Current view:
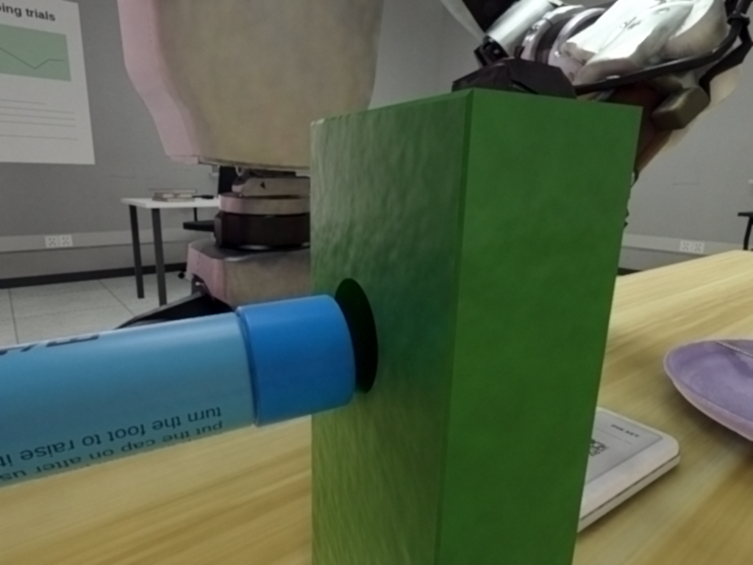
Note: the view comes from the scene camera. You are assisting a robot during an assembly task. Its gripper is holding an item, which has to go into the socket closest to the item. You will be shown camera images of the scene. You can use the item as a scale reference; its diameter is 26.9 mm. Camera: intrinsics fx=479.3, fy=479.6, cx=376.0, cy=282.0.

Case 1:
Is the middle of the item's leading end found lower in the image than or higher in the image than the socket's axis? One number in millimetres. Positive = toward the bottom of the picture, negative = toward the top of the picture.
+2.6
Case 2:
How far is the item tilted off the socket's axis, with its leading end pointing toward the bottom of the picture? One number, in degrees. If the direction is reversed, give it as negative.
-3
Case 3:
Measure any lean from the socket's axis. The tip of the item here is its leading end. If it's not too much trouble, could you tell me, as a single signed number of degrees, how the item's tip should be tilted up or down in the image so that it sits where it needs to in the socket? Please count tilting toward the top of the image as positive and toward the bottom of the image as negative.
-3°
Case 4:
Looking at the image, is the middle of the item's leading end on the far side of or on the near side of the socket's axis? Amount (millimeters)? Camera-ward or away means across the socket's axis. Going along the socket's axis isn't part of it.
far side, 0.9 mm
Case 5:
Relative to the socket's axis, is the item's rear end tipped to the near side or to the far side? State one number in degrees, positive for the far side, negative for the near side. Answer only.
+2
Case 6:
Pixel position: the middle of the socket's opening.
(352, 336)
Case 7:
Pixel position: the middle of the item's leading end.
(335, 349)
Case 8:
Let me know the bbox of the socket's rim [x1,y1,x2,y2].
[332, 278, 377, 394]
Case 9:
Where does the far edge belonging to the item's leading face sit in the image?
(320, 351)
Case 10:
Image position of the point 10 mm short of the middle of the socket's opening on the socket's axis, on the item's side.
(312, 341)
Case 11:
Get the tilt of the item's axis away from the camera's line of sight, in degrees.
73 degrees
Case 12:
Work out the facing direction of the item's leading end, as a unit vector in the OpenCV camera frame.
[0.91, -0.13, 0.40]
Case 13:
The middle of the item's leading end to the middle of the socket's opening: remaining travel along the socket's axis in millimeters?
4.4 mm
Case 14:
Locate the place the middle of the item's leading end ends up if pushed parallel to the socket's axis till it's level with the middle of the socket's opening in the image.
(352, 347)
